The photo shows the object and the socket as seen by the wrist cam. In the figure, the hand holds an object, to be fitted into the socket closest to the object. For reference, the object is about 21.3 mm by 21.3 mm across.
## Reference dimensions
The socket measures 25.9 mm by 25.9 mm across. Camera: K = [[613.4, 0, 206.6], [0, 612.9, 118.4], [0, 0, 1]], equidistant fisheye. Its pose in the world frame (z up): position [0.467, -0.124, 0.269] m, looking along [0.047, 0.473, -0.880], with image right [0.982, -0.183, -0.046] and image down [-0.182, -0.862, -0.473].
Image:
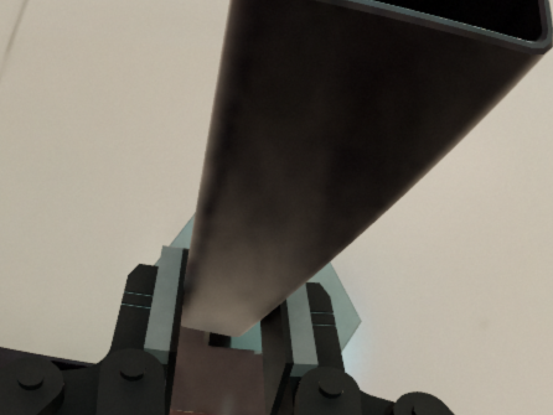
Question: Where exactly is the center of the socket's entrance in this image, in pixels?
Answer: (243, 313)
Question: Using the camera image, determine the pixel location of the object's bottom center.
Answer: (216, 300)
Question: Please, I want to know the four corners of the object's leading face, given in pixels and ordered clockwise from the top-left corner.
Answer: (190, 262), (254, 275), (242, 338), (176, 325)
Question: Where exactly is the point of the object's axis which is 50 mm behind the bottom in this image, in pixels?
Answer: (232, 268)
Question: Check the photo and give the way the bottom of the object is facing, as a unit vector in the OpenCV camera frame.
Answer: [-0.07, 0.43, 0.90]
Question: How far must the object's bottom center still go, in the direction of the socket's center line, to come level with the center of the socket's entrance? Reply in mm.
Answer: Unclear from nearly end-on: roughly 13 to 36 mm. A side view would help.
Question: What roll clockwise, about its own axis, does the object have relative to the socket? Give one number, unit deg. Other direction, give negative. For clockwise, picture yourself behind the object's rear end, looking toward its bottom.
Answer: 5
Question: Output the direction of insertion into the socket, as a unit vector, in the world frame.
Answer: [0.00, 0.00, -1.00]
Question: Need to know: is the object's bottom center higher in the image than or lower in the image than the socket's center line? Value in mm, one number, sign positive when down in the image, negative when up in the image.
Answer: 0
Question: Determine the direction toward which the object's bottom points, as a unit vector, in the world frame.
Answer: [-0.10, 0.06, -0.99]
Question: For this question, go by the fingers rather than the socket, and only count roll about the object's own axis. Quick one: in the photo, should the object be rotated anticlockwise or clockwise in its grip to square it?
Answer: It should be rotated anticlockwise in its grip.
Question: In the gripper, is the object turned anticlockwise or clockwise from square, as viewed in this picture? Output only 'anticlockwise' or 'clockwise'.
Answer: clockwise
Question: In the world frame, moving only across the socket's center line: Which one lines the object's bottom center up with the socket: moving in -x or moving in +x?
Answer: +x
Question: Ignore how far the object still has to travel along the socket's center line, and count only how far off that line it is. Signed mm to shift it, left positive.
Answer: -9 mm
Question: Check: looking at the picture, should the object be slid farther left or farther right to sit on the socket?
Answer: Farther right
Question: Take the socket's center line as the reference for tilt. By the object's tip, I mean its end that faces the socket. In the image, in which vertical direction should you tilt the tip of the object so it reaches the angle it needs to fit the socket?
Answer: Down
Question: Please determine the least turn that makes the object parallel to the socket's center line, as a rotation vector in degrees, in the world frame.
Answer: [-4, -6, 0]
